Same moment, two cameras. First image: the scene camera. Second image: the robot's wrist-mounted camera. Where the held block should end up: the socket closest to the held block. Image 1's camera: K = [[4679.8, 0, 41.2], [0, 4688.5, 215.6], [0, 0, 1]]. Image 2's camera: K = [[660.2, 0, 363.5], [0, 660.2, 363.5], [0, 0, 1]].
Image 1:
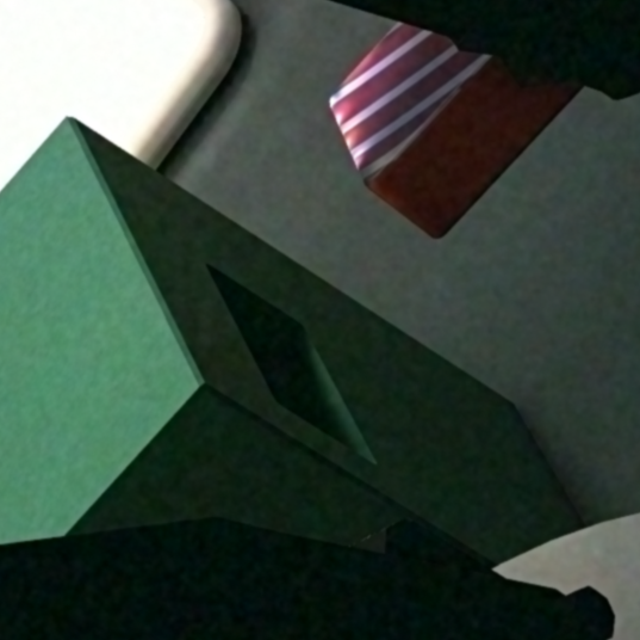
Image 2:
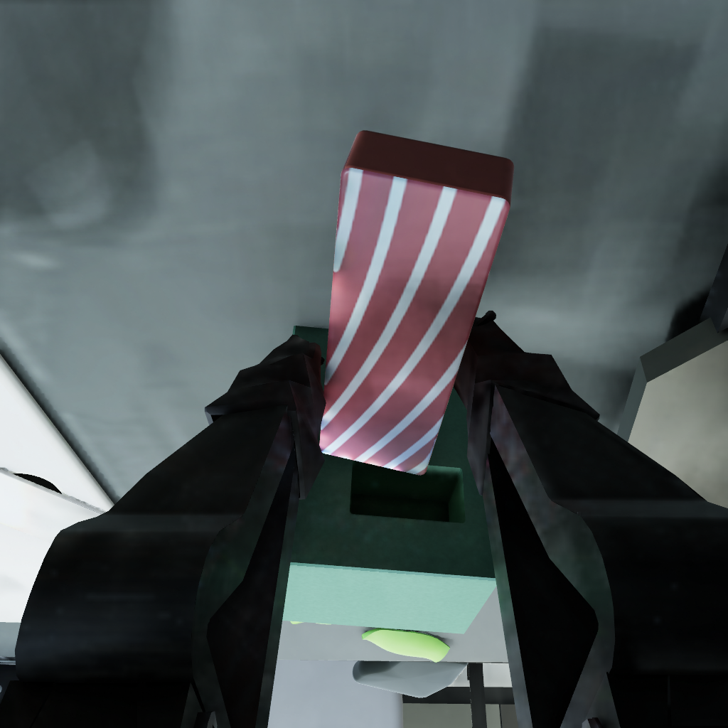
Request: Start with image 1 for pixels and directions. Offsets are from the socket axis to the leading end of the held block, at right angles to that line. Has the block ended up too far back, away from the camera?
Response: Yes

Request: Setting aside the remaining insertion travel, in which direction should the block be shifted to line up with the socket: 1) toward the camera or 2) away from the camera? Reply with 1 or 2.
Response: 1

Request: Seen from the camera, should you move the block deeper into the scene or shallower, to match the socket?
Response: Shallower

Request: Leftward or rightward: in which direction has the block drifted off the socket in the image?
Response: Leftward

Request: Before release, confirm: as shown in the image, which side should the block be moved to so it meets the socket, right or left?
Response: Right

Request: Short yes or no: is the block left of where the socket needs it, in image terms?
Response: Yes
